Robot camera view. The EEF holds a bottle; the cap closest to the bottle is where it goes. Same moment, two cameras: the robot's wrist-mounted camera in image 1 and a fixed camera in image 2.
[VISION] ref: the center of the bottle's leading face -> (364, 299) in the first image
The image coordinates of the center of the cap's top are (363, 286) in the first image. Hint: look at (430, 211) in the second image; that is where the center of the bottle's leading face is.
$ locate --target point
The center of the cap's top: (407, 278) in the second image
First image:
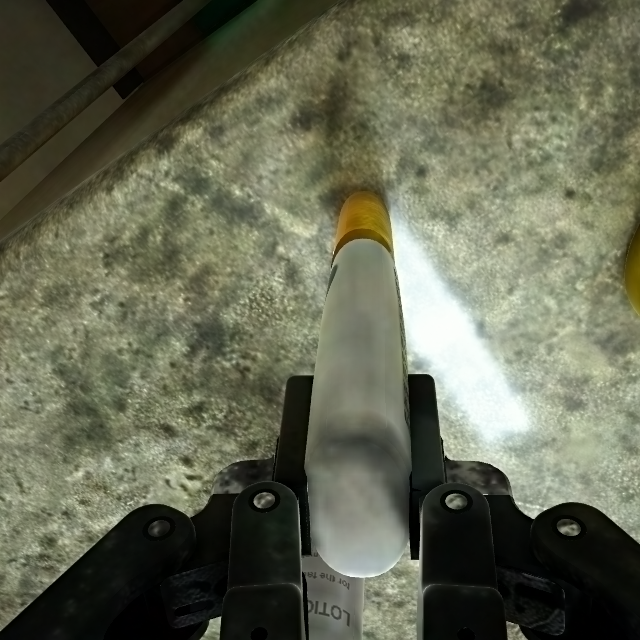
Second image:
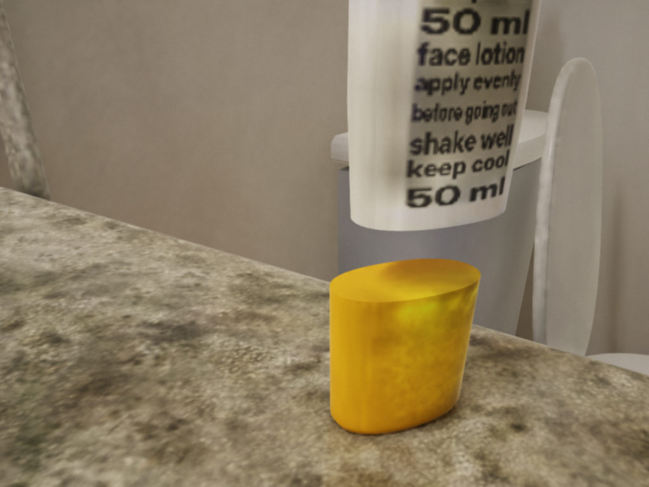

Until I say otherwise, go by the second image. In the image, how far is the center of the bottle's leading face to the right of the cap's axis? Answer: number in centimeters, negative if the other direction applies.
0.37

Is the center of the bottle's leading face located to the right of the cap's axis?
yes

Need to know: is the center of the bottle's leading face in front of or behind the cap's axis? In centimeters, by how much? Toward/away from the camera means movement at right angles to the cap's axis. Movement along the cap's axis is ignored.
behind, 0.20 cm

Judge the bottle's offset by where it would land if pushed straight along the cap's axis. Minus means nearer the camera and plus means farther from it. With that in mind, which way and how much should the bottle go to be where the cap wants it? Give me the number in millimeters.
-2.0 mm
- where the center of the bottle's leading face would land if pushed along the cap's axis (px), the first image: (365, 274)
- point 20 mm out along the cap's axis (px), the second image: (414, 195)
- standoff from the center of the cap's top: 1.59 cm

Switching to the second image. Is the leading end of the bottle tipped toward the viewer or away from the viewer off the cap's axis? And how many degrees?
0°

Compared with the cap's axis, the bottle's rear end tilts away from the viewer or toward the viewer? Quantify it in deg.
0°
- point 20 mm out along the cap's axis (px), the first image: (362, 319)
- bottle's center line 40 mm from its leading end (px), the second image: (446, 23)

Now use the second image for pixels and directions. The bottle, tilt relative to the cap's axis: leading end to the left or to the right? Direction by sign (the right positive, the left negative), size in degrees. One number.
1
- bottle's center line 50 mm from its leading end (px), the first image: (361, 409)
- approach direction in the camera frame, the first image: [0.06, -0.51, 0.86]
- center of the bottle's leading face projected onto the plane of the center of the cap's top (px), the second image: (423, 276)

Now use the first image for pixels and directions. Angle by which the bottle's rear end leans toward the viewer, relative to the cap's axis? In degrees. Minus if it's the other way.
-1
